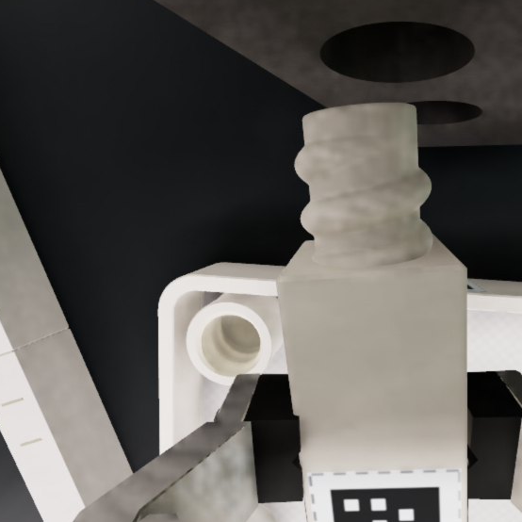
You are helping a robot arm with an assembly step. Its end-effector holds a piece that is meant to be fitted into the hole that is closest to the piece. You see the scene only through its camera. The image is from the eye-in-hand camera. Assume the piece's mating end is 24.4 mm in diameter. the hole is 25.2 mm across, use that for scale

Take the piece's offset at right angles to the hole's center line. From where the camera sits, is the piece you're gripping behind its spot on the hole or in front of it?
Behind
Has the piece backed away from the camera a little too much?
Yes
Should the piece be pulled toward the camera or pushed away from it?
pulled
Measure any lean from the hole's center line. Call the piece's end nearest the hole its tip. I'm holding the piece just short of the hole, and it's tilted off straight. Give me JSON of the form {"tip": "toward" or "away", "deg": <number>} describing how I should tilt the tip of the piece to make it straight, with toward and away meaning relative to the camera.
{"tip": "away", "deg": 7}
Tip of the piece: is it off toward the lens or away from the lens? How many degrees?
Toward the lens, 7°
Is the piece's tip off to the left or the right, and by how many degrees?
The left, 6°
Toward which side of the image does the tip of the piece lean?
Left
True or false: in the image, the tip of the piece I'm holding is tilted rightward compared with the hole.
False
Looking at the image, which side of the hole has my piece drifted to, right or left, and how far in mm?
Left, 6 mm
